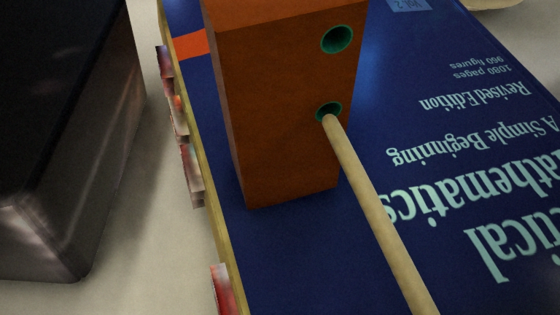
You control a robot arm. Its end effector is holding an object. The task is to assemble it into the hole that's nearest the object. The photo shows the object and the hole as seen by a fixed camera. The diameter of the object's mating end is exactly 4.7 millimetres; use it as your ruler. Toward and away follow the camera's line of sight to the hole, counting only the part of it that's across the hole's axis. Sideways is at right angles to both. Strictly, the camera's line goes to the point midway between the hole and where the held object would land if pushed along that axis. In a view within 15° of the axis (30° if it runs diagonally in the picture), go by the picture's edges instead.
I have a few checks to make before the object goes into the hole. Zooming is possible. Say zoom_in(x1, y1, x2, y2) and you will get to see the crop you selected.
zoom_in(250, 90, 360, 200)
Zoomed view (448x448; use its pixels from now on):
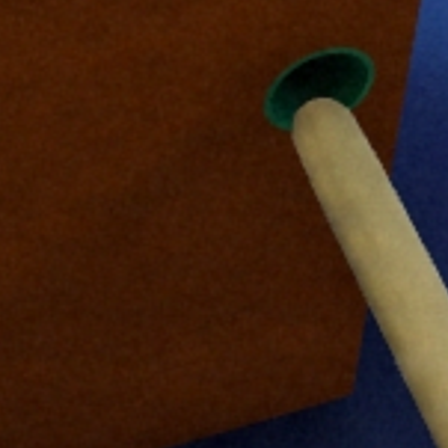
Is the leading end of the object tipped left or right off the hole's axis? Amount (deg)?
0 deg
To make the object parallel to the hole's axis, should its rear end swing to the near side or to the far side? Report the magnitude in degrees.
1 deg to the far side
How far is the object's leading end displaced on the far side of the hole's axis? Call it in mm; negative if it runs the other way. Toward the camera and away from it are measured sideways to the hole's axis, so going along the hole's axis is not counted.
-3
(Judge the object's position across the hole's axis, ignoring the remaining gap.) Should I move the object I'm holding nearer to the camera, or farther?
I should move it farther.
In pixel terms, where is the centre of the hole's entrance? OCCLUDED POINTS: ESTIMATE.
[319, 90]
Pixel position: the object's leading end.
[315, 114]
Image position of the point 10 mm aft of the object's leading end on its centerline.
[371, 225]
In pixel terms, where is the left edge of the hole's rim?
[272, 114]
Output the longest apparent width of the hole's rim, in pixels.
106
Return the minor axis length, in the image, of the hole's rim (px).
62
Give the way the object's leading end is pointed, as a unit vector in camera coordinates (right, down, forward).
[-0.29, -0.77, 0.57]
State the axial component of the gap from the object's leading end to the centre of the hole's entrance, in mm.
4
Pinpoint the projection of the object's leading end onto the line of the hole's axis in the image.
[341, 134]
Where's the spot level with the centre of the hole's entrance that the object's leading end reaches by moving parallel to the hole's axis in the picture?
[293, 70]
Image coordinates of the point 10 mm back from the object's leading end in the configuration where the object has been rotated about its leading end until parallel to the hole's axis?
[372, 227]
